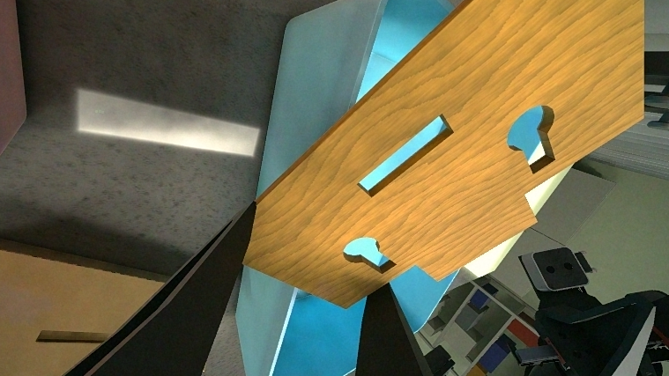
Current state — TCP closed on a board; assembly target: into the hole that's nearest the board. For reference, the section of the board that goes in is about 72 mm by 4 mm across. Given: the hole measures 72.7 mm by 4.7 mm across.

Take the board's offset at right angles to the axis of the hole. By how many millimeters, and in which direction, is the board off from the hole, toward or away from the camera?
2.7 mm away from the camera

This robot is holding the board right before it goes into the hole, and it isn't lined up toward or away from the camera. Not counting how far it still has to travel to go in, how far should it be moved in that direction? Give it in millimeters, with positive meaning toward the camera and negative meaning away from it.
+2.7 mm

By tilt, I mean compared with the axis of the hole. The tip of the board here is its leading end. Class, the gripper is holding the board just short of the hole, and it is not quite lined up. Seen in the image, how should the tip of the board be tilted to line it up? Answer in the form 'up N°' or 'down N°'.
up 14°

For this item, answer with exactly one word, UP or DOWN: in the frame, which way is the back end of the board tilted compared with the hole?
UP

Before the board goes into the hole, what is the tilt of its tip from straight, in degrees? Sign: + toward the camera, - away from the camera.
-3°

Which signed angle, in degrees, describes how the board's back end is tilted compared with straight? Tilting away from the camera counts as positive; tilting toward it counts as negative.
-3°

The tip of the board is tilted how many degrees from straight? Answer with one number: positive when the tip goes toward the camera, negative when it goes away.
-3°

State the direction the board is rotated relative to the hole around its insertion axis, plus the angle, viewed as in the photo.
clockwise, 12°

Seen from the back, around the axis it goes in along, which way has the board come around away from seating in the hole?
Clockwise

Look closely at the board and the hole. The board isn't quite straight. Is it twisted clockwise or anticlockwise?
clockwise
